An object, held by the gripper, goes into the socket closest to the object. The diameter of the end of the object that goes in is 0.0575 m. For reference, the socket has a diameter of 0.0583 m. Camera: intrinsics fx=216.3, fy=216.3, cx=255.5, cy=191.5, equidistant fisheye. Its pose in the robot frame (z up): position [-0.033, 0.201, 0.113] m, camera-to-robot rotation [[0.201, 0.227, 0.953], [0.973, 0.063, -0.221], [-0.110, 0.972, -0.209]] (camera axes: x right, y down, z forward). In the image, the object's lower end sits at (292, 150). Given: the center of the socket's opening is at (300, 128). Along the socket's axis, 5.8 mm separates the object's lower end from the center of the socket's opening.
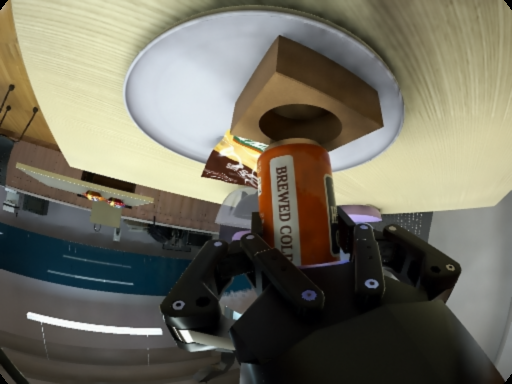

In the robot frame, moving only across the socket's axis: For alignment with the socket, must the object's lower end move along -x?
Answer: yes

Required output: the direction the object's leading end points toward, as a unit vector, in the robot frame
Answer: [-0.01, -0.16, -0.99]

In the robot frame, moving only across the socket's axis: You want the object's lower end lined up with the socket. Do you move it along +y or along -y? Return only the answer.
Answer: +y

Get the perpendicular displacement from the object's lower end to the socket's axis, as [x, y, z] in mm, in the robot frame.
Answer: [-26.3, 6.8, 0.0]

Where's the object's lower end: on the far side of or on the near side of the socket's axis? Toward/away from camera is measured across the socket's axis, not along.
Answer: far side

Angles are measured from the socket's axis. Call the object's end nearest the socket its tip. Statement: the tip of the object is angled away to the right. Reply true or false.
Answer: false

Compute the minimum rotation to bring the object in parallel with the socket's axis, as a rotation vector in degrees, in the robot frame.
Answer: [9, -1, 0]

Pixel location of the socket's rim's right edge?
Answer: (341, 131)

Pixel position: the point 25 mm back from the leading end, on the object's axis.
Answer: (295, 180)

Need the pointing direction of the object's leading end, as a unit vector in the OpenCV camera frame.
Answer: [-0.05, -0.97, 0.23]

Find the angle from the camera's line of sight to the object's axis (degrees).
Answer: 66

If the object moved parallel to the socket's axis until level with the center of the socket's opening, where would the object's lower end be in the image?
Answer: (292, 144)

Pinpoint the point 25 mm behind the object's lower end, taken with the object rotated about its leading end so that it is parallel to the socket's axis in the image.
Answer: (290, 180)
